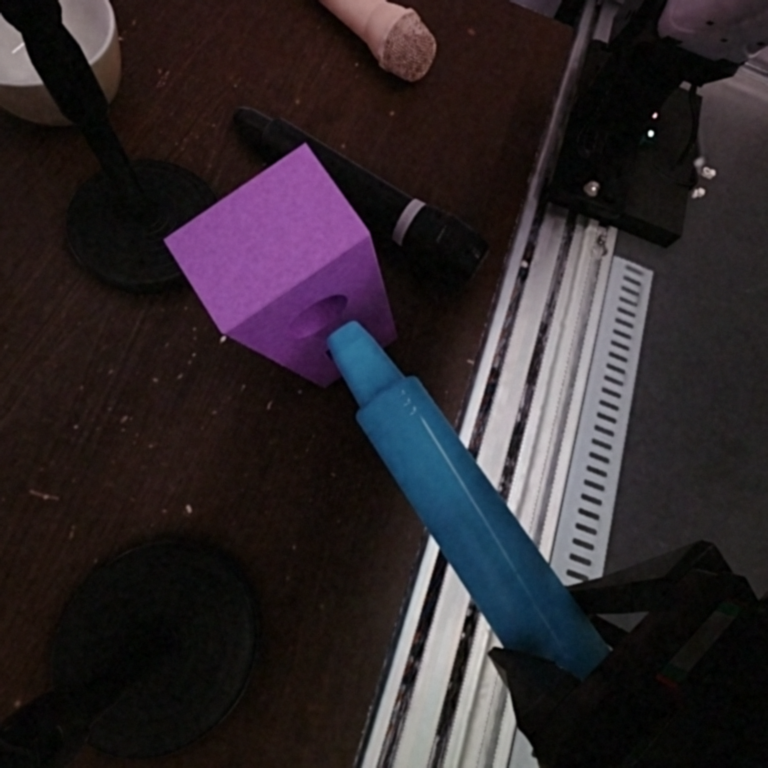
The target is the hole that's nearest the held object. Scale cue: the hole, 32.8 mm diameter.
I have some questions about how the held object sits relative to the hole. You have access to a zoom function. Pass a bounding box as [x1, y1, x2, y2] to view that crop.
[130, 180, 530, 580]
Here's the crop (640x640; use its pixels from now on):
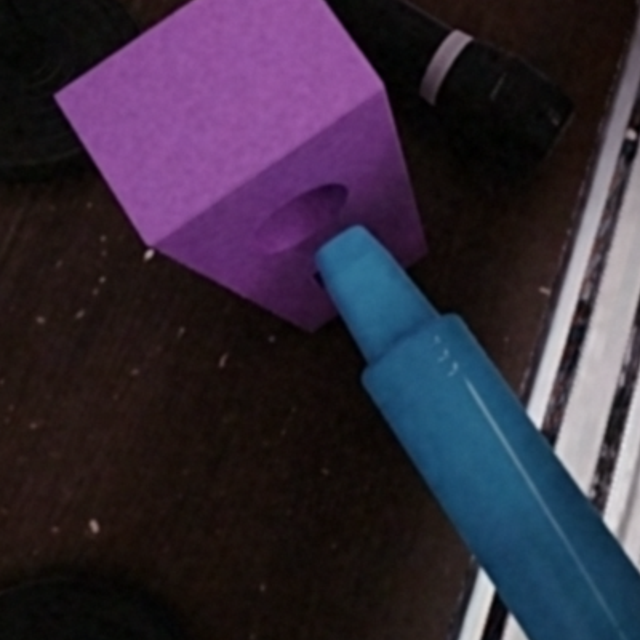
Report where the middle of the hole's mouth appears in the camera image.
(300, 220)
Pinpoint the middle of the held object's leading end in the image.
(338, 242)
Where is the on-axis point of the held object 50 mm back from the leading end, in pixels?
(438, 390)
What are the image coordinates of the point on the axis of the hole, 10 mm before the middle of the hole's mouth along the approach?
(319, 247)
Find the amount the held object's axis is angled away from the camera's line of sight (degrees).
71°
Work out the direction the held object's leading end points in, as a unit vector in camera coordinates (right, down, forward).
[-0.55, -0.81, 0.18]
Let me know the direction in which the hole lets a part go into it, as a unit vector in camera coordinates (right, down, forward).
[-0.55, -0.82, 0.16]
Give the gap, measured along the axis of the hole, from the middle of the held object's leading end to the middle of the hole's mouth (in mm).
13.0 mm
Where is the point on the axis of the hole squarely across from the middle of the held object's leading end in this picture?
(324, 256)
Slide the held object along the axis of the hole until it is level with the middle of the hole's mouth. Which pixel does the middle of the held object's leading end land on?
(313, 206)
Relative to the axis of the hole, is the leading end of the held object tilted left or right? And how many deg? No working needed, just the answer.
0°
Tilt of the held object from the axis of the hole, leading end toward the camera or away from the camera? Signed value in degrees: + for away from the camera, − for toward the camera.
1
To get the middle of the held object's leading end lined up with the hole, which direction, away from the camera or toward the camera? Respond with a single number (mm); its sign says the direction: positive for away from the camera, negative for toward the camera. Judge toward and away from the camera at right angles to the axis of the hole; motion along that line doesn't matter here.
3.3
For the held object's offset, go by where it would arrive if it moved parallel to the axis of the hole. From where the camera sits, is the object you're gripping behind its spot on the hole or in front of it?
In front
